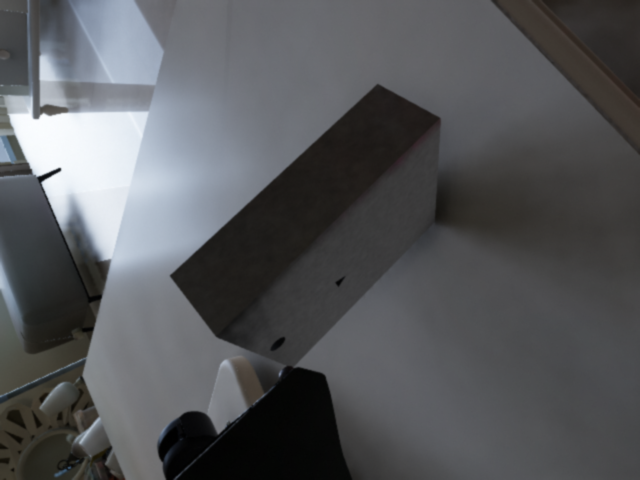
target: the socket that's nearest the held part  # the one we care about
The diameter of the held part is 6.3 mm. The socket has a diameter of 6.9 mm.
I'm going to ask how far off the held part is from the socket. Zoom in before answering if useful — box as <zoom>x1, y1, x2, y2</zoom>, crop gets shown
<zoom>210, 300, 310, 400</zoom>
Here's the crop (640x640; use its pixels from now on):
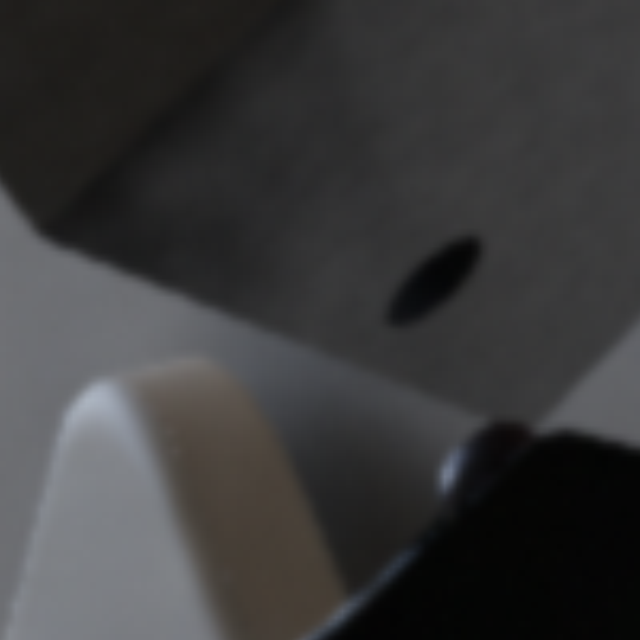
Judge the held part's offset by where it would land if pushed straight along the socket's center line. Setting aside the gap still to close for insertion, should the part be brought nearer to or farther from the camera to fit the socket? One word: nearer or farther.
farther
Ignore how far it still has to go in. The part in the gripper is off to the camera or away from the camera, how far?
To the camera, 2.4 mm.
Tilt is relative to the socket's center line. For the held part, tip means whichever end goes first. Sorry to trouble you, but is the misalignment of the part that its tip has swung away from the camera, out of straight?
No
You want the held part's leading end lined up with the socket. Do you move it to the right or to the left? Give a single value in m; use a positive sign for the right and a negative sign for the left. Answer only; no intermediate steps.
0.0045
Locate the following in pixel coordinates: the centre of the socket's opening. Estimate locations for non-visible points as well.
(434, 282)
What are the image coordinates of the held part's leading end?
(468, 448)
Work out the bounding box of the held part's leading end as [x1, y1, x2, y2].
[424, 407, 511, 490]
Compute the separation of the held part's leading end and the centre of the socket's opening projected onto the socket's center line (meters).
0.0095
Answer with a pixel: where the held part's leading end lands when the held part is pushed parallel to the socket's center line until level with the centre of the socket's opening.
(365, 324)
